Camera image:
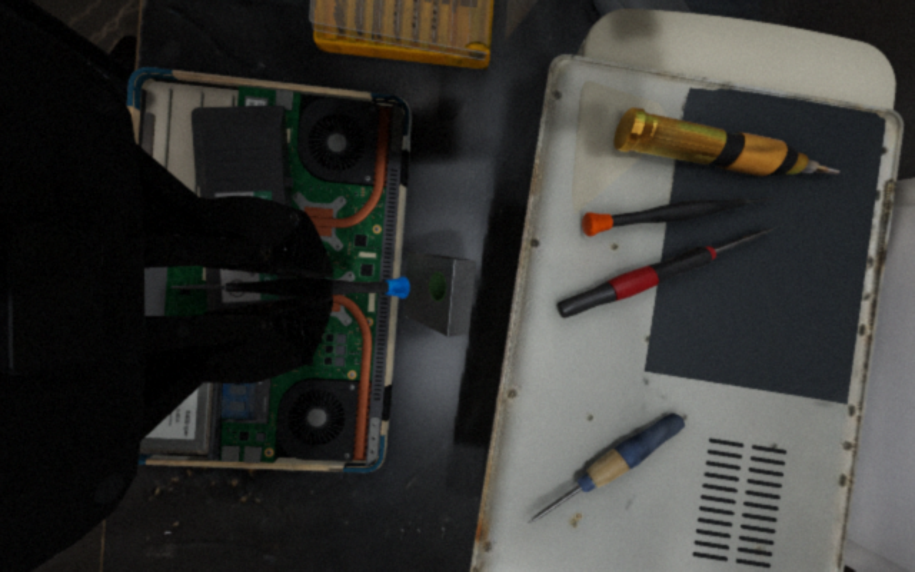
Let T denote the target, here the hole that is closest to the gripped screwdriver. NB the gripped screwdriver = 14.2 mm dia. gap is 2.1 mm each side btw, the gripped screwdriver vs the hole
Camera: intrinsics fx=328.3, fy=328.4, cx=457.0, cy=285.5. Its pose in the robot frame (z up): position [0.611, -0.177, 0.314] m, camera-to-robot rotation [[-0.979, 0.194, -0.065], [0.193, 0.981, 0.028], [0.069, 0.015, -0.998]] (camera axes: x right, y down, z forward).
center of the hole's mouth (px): [437, 286]
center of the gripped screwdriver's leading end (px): [405, 287]
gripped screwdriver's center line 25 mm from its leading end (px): [369, 287]
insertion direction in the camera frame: [0.79, -0.01, 0.62]
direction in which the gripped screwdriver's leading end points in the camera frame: [0.82, 0.00, 0.57]
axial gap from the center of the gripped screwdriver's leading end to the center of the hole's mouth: 23.8 mm
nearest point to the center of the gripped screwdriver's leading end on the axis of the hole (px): [407, 287]
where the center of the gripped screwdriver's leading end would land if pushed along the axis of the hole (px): [435, 287]
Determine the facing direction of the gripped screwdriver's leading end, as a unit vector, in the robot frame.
[-0.84, 0.18, -0.51]
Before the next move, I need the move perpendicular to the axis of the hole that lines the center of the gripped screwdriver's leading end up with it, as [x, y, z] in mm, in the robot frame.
[-1.5, 0.0, 2.2]
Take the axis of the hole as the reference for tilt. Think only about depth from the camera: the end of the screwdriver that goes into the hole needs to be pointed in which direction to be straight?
Away from the camera
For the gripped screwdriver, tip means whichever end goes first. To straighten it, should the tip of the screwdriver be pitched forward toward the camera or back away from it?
The tip should be pitched back away from the camera.
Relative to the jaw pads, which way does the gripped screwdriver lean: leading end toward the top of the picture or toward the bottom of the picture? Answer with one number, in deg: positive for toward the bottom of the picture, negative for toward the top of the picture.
1
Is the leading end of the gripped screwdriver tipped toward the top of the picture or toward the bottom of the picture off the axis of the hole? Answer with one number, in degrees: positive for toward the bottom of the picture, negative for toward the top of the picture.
1
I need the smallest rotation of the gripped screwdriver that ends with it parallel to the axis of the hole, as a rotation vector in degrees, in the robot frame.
[-1, -3, 1]
